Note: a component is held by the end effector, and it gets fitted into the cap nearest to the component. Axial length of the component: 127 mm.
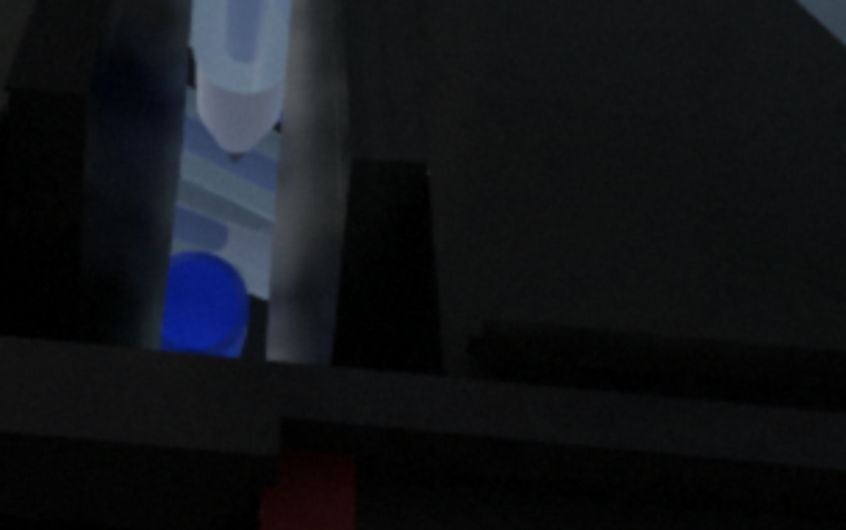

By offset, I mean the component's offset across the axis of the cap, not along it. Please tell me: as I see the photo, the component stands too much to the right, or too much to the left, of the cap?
Too much to the right
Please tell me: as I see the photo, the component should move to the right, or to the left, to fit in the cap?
To the left
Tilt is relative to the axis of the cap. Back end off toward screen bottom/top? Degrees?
Toward screen top, 5°
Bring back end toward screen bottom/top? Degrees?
Toward screen bottom, 5°
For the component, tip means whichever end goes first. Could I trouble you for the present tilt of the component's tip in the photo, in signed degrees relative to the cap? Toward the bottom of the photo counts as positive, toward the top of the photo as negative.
+5°
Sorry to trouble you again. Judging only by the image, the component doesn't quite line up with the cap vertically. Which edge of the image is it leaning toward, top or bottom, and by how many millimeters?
Top, 7 mm
